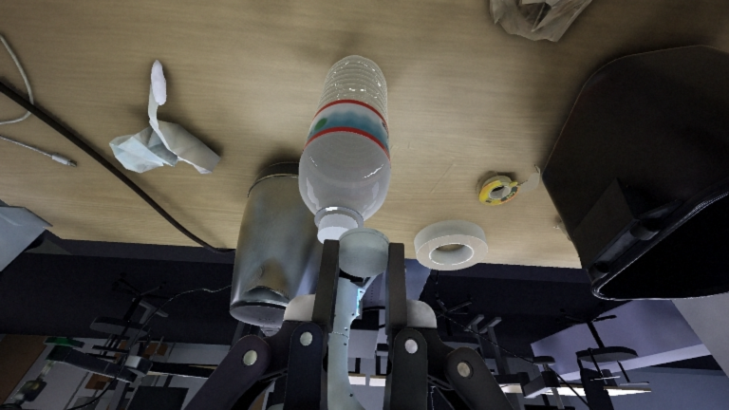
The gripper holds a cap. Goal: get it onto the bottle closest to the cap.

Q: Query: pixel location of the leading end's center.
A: (363, 245)
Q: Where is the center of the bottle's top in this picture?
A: (337, 238)
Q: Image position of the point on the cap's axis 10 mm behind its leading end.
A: (363, 260)
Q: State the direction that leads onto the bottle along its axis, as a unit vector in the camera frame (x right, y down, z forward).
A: [0.04, -0.76, 0.65]
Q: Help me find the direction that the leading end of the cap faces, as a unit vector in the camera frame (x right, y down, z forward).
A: [0.04, -0.66, 0.75]
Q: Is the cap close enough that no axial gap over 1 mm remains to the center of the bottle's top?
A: No
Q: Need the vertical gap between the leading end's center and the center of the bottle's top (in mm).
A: 6.7 mm
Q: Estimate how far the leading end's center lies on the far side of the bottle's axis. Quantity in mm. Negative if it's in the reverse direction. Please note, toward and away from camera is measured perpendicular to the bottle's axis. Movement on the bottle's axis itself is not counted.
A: -5.6
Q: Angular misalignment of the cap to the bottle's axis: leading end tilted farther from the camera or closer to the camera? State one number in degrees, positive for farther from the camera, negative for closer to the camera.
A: 8
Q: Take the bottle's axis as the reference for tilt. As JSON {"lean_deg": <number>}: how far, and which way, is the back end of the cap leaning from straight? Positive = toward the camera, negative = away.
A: {"lean_deg": 8}
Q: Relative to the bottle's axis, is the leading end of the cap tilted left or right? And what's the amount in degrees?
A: Right, 1 degree
